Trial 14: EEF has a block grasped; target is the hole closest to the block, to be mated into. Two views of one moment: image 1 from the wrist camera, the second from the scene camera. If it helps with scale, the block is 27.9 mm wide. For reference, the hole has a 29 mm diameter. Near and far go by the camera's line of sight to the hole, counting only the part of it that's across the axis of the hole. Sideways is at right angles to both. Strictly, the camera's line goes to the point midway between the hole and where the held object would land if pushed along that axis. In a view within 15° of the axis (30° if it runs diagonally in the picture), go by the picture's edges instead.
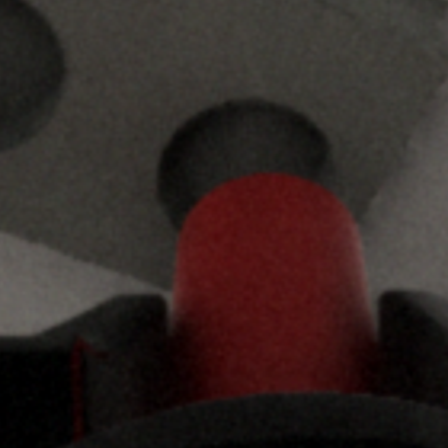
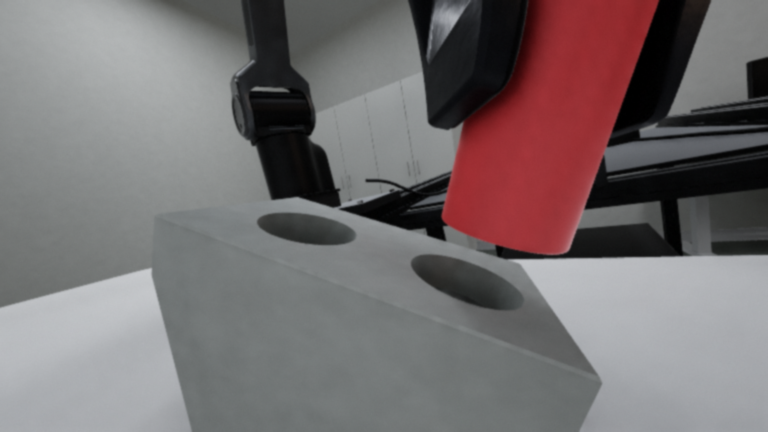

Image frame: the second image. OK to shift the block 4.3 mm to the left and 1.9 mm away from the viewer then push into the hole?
Not yet. Tilt the block's back end 2° to the right and 3° away from the viewer, pivoting on its leading end. Then make that move, and slide it straight in.
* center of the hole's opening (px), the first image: [246, 180]
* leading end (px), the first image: [269, 250]
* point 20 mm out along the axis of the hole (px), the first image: [255, 248]
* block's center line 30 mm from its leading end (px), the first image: [273, 382]
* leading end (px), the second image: [499, 231]
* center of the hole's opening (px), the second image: [464, 277]
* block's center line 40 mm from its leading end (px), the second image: [553, 44]
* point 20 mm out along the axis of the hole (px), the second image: [488, 203]
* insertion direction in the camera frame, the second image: [-0.23, 0.95, 0.21]
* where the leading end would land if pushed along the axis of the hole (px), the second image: [480, 286]
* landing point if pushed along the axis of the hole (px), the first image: [261, 201]
